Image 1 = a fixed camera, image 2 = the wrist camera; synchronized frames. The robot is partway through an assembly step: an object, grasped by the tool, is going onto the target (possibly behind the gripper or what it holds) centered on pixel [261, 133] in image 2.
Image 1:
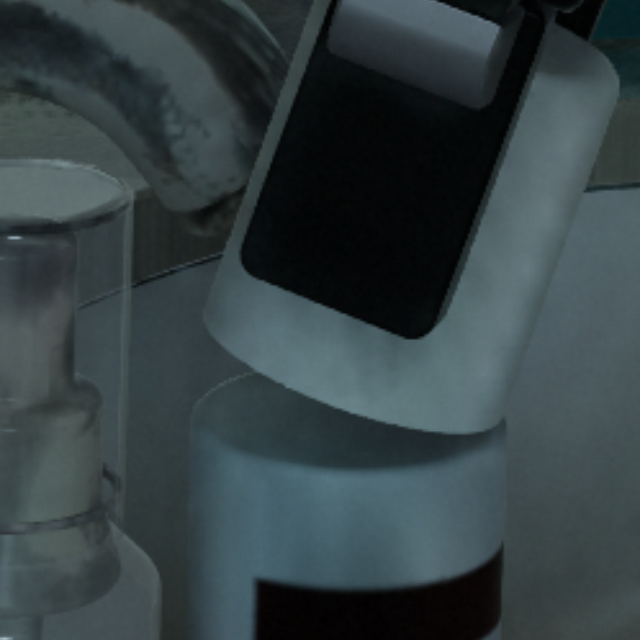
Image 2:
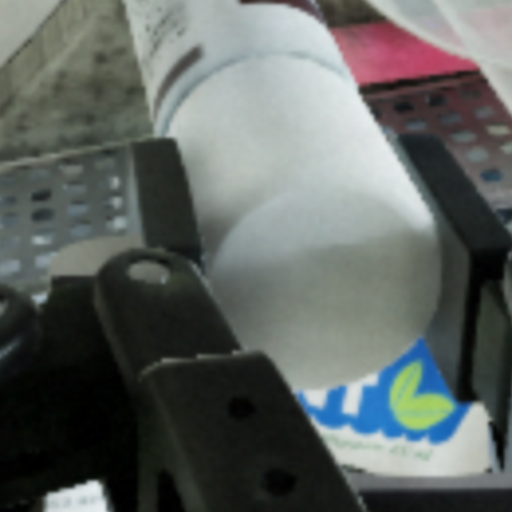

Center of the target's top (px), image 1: [350, 411]
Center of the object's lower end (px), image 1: [353, 364]
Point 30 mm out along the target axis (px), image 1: [357, 146]
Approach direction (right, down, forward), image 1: [-0.03, 0.95, 0.32]
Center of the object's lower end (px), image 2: [268, 154]
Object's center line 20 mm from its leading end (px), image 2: [290, 212]
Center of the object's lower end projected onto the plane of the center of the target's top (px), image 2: [261, 132]
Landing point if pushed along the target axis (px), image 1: [351, 411]

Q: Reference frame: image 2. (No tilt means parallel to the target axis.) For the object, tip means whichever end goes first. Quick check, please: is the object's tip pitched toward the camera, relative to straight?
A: No

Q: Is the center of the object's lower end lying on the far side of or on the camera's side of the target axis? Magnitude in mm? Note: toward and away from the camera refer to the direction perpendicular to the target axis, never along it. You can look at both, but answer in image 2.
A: 0.1 mm to the camera's side

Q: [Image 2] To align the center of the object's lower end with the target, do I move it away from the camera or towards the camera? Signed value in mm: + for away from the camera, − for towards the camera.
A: 0.1
